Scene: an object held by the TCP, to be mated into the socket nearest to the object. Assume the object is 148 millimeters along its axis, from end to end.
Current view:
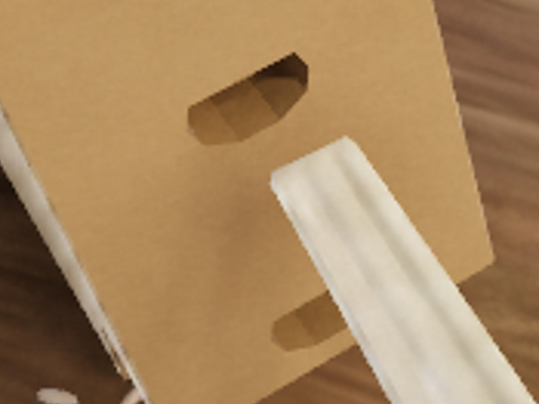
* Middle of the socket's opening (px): (251,105)
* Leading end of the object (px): (312,163)
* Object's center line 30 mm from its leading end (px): (435,360)
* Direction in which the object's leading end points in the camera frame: [-0.52, -0.60, 0.61]
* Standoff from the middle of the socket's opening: 12.3 mm
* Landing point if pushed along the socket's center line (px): (263,97)
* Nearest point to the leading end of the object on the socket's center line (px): (299,172)

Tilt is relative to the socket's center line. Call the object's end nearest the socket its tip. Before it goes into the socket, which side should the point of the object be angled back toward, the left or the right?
It should be angled back toward the left.
